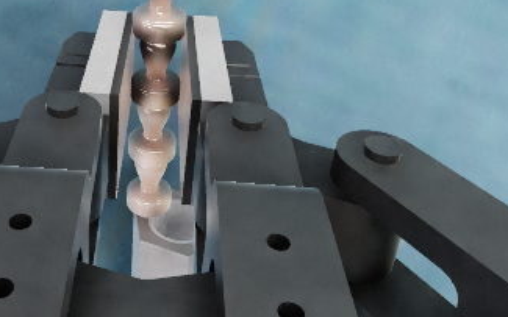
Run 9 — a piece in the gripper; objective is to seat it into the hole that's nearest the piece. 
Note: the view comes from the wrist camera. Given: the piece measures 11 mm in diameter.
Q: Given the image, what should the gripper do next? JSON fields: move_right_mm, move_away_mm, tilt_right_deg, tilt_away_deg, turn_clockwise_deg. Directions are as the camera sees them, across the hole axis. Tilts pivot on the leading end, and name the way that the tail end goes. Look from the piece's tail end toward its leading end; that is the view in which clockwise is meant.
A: {"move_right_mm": 7.9, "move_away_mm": -4.0, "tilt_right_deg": 0, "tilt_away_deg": 3, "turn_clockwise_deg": 0}
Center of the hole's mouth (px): (179, 220)
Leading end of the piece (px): (148, 203)
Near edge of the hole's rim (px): (178, 240)
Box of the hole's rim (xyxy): [151, 201, 207, 240]
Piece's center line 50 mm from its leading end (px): (159, 24)
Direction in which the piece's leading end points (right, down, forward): [-0.02, 0.84, 0.54]
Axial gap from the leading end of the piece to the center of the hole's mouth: 1.2 mm
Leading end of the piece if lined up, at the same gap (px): (180, 216)
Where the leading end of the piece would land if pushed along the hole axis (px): (148, 206)
